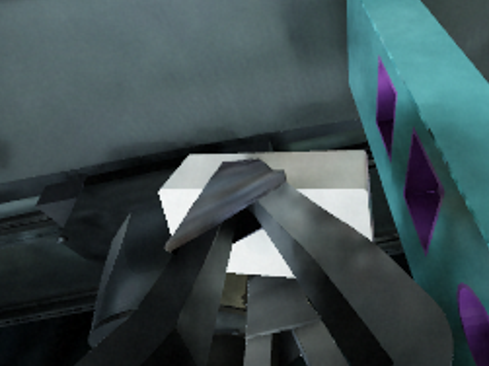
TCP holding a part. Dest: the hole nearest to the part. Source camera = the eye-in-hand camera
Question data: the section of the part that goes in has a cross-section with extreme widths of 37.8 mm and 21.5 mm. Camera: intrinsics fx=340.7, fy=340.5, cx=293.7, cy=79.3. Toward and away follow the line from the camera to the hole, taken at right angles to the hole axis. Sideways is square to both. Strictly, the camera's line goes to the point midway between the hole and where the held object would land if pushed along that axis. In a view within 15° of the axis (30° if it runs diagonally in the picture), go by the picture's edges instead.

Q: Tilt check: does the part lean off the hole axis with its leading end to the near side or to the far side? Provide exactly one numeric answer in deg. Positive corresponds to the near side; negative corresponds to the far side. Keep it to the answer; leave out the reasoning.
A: 9
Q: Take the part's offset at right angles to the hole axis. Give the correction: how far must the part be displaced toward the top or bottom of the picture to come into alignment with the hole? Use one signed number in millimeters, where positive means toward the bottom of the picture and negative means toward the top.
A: -5 mm
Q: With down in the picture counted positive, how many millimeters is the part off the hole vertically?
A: 5 mm
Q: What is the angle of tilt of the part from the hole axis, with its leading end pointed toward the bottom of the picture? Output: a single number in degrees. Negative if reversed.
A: 10
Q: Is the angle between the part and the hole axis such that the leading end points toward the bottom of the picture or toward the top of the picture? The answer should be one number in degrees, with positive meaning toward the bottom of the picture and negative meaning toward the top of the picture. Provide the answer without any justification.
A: 10
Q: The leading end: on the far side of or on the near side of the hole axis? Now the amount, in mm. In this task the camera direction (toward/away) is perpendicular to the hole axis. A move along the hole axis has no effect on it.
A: Unclear from this view: somewhere between 6 mm to the near side and 4 mm to the far side. A closer look or another angle would help.
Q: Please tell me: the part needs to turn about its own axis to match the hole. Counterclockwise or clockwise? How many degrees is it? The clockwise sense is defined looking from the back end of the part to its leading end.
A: Clockwise, 21 deg
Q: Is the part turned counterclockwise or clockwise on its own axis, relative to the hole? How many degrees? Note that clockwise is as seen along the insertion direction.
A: Counterclockwise, 21 deg
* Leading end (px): [373, 215]
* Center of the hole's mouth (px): [419, 193]
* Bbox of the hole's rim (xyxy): [404, 133, 442, 251]
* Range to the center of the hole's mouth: 13.2 cm
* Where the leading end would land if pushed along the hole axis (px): [424, 208]
